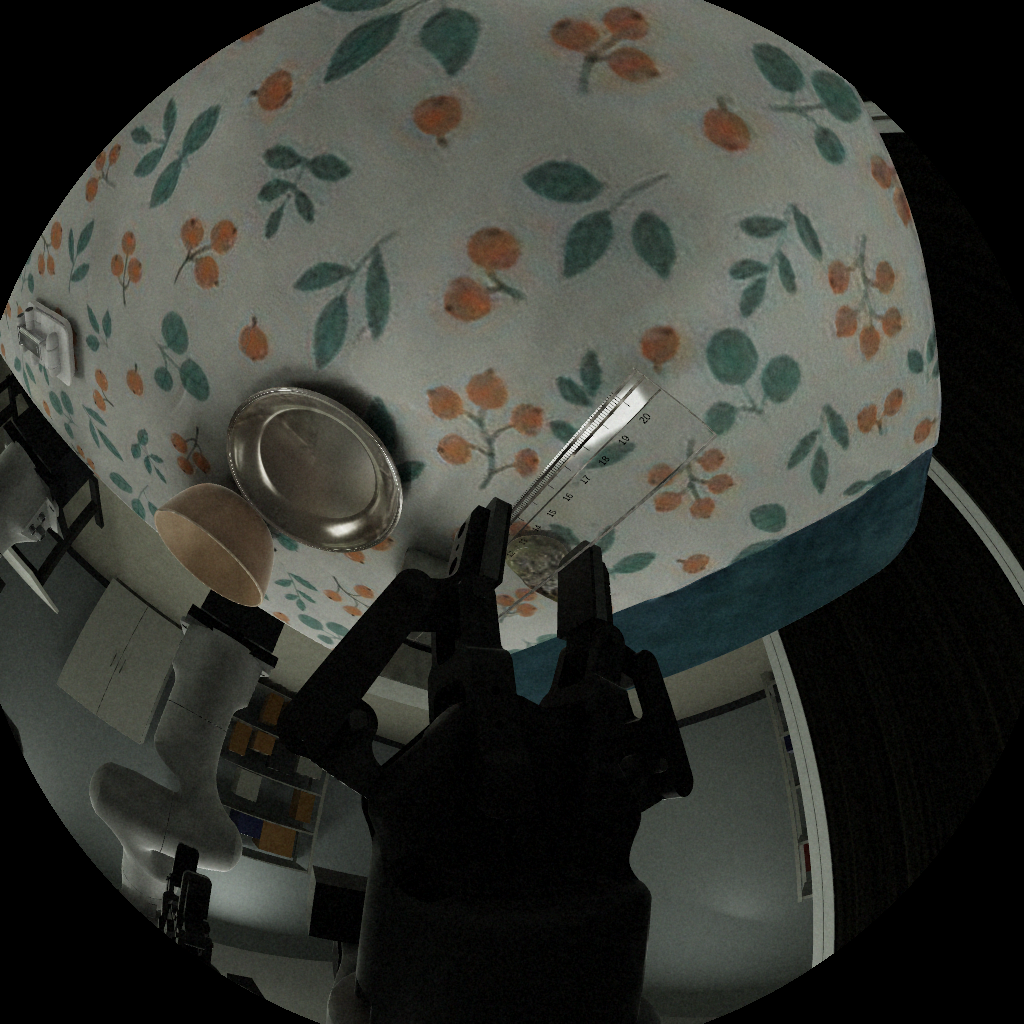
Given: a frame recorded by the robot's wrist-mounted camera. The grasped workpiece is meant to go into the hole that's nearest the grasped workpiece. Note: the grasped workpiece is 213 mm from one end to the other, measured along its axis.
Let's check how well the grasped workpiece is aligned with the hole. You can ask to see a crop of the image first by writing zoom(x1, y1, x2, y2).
zoom(370, 580, 480, 690)
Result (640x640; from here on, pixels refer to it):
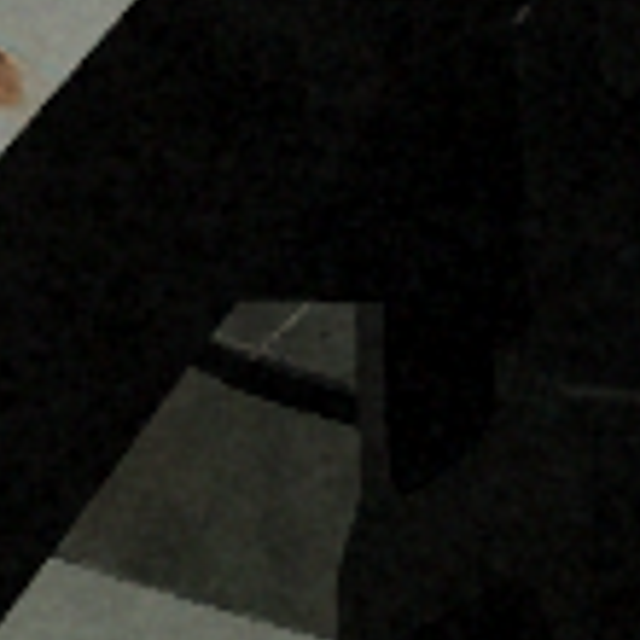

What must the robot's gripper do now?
Swing the grasped workpiece's back end 3° left and 4° toward the top of the picture, pivoting on its leading end. Then guide it straight in.

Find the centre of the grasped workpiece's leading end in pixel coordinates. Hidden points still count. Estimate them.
(325, 380)

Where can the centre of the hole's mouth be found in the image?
(317, 395)

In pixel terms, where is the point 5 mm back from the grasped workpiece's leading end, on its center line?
(339, 367)

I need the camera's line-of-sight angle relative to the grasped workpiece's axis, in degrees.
26°

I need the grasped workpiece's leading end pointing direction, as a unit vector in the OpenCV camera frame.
[-0.50, 0.57, 0.65]

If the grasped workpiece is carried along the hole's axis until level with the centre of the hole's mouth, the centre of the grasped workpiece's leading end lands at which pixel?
(315, 393)

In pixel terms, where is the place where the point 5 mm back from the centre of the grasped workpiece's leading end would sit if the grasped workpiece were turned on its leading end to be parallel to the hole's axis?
(337, 364)
